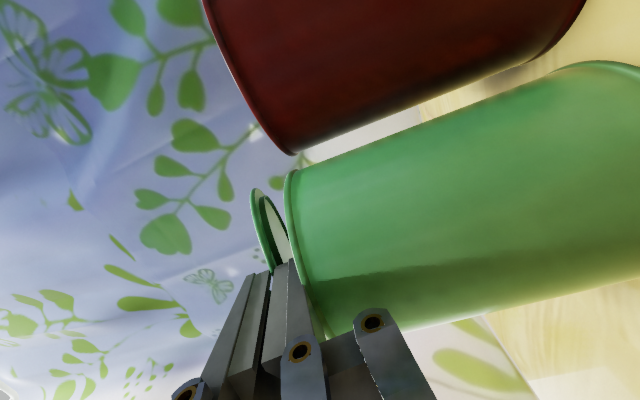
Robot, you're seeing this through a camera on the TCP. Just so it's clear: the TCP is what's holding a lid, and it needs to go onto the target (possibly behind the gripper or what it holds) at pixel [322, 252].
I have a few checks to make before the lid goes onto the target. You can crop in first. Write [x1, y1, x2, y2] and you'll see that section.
[100, 60, 440, 400]
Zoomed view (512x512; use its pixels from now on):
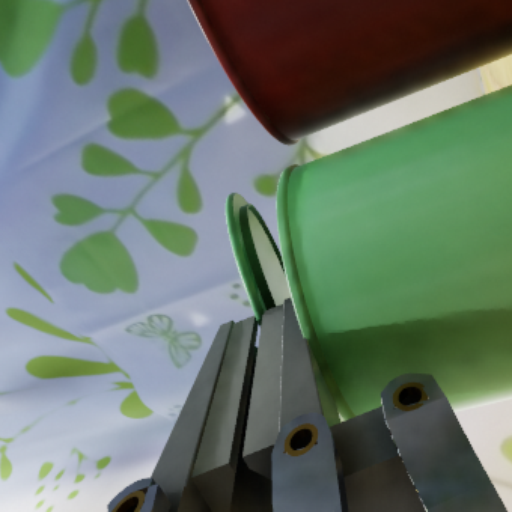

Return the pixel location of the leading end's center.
(282, 282)

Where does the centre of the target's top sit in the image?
(335, 289)

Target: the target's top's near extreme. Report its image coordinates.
(293, 308)

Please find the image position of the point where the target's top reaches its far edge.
(356, 279)

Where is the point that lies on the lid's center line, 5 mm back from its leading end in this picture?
(271, 287)

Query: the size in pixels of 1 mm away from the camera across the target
0.6

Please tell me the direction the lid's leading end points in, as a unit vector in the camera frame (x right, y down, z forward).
[0.92, -0.38, 0.06]

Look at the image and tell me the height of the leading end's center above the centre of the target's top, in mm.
24

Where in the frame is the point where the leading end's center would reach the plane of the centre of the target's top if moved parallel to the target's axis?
(334, 265)

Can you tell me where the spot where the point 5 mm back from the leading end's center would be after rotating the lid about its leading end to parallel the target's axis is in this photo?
(272, 285)

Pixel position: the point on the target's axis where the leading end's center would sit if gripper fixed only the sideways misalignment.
(279, 306)

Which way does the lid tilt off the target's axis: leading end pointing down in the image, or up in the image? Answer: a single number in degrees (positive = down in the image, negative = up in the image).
-5

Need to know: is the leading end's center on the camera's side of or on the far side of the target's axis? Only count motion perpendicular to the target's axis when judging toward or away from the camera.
Far side

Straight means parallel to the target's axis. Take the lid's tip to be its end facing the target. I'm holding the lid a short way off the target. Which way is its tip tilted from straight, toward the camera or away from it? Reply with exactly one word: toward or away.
away
